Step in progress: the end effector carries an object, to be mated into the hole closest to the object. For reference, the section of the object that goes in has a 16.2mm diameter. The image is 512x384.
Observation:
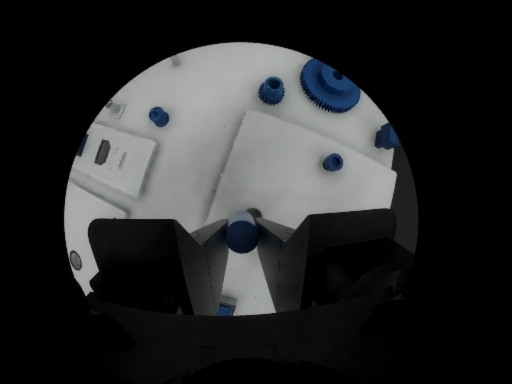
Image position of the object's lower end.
(242,222)
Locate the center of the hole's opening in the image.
(252,219)
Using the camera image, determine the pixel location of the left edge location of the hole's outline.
(240,219)
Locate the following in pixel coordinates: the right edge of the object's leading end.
(253,222)
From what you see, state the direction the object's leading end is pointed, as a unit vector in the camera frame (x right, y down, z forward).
[-0.07, 0.01, 1.00]
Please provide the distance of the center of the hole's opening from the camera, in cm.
14.4 cm
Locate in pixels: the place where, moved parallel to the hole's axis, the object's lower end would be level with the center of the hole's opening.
(242,221)
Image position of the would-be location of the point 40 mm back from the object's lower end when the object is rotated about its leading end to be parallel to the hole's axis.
(241,230)
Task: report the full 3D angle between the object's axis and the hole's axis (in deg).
2°
